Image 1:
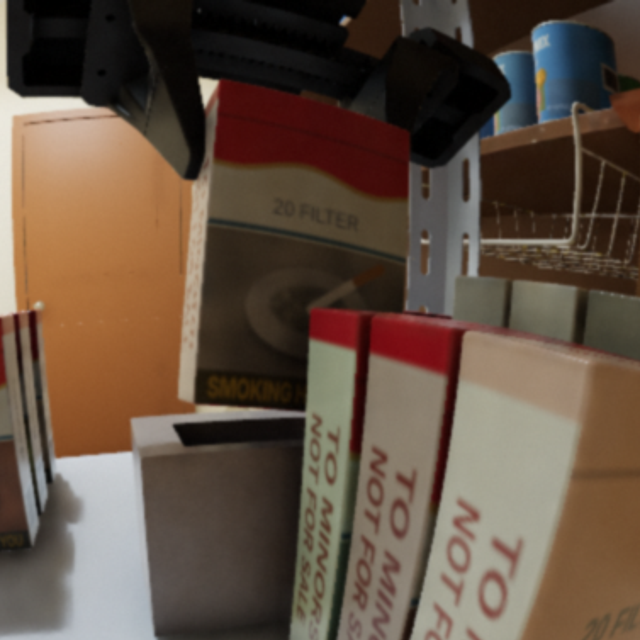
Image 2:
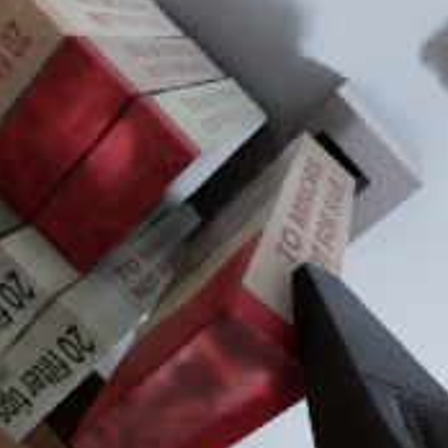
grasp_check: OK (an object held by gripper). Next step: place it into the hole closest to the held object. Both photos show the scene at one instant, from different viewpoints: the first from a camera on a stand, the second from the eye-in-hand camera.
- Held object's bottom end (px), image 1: (285, 408)
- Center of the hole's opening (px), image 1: (277, 428)
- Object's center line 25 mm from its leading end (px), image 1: (293, 317)
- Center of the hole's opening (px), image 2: (285, 211)
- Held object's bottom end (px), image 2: (271, 209)
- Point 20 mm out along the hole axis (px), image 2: (272, 229)
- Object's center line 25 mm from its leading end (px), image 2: (255, 248)
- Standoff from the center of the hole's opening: 6.6 mm
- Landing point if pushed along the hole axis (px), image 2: (276, 204)
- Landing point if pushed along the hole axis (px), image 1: (284, 431)
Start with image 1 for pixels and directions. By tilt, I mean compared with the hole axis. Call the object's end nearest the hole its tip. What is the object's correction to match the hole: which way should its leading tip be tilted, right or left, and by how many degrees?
Right, 3 degrees
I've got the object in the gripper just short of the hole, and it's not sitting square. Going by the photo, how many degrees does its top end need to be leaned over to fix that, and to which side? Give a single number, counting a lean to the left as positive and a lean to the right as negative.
3°
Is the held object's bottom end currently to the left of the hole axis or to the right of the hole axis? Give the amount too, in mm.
2.0 mm right
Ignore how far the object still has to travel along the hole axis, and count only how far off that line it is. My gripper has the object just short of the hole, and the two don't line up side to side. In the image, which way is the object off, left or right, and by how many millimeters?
Right, 2.0 mm
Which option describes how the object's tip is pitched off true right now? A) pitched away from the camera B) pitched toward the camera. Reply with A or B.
B
